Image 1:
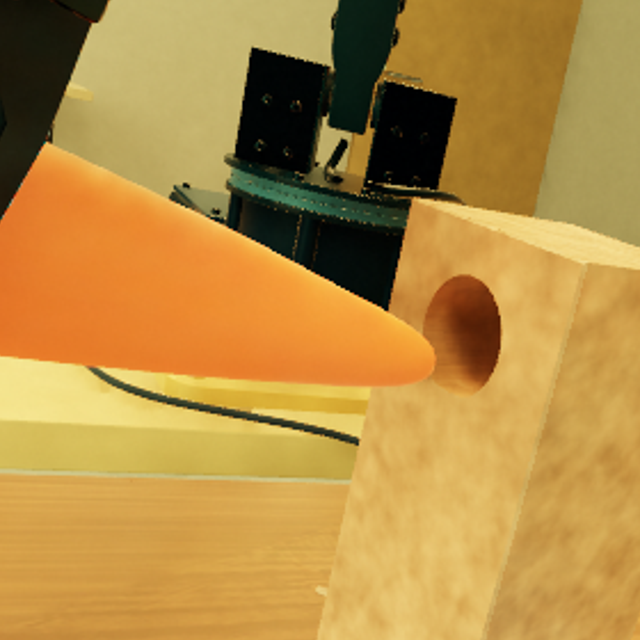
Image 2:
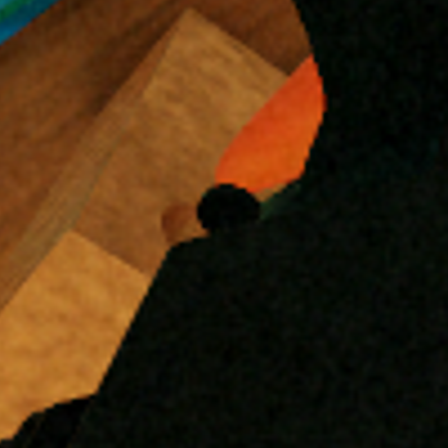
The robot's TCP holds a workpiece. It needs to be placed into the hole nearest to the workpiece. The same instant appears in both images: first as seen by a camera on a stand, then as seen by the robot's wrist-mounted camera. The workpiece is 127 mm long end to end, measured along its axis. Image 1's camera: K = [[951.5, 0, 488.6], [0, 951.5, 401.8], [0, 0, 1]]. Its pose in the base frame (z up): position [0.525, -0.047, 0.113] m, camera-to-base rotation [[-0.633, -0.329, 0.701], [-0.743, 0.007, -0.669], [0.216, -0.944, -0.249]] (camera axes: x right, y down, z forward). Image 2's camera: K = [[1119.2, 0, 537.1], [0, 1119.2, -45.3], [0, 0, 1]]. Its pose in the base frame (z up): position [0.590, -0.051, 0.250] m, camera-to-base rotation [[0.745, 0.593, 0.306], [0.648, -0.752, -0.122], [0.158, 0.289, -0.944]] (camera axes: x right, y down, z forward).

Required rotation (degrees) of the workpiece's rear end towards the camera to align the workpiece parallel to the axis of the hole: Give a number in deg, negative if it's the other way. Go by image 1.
9
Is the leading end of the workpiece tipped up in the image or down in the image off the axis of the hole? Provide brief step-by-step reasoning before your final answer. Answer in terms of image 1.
Leading end at (432, 364)
50 mm back along its center line: (72, 269)
If it were straight, that would be at (79, 355)
The difference has a component of 87.8 px up in the image
At about 8.79 px/mm, that's 87.8 / 8.79 = 10.0 mm
Its rear end leans asin(10.0 / 50) = 12° that way, so its leading end points down in the image
Answer: Down
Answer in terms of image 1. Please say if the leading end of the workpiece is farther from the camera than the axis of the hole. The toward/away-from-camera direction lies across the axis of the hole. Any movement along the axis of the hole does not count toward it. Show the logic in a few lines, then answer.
Image 1: leading end at (432, 364), hole at (459, 336)
Image 2: leading end at (221, 184), hole at (211, 246)
Let g be the gap along the axis, d the offset away from image 1's camera, and s the offset downward in image 1
s ≈ 4.4 mm
In image 1 it looks 3.9 mm out along the axis: 0.76 g + 0.64 d - 0.01 s = 3.9
In image 2 it looks -5.2 mm across the axis (right is positive): 0.86 d - 0.51 s = -5.2
Solving: g = 8.1 mm, d = -3.4 mm
Answer: No
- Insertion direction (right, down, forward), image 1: [0.74, -0.01, 0.67]
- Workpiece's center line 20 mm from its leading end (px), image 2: (315, 118)
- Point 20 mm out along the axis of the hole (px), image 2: (289, 155)
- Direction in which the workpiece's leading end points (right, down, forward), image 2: [-0.80, 0.57, 0.20]
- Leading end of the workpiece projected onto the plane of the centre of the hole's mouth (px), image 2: (191, 220)
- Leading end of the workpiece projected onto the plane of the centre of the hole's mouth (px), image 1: (473, 365)
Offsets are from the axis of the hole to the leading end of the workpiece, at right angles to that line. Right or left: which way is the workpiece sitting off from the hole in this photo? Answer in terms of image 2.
left
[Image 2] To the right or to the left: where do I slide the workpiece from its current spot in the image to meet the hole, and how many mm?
To the right, 5.2 mm
